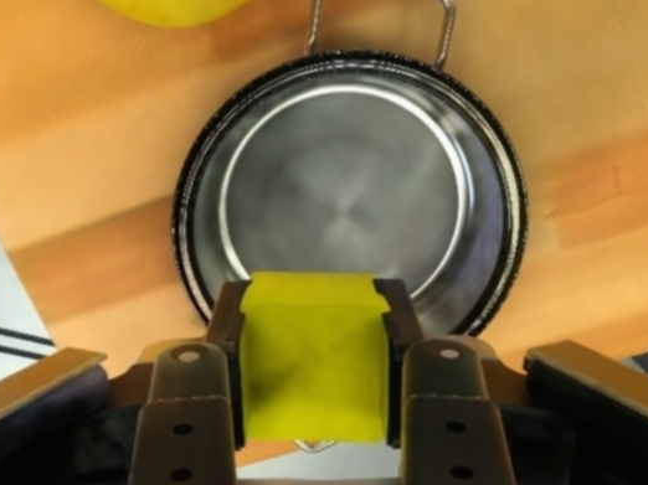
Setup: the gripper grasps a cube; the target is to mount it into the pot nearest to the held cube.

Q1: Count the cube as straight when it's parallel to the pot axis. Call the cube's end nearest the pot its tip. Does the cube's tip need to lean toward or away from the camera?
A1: It needs to lean toward the camera.
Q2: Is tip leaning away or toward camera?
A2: away
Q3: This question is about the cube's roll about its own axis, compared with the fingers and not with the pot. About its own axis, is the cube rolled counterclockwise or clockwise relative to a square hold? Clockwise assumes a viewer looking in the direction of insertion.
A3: Clockwise
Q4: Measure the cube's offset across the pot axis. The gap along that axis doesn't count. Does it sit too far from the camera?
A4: Yes.
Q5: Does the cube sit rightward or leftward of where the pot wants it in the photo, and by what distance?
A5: Leftward, 13 mm
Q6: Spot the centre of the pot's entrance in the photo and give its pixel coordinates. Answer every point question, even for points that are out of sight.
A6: x=349, y=239
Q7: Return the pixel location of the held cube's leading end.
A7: x=312, y=331
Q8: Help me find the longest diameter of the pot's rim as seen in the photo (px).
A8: 346 px
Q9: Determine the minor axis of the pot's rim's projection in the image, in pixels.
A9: 327 px
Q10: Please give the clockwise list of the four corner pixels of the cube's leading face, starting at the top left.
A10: x=251, y=270, x=377, y=272, x=371, y=389, x=251, y=387
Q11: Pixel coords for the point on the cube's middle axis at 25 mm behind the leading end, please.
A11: x=313, y=369
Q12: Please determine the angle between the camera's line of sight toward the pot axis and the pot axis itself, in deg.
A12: 18.1°
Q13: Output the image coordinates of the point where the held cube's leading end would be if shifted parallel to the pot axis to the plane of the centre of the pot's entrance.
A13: x=308, y=274
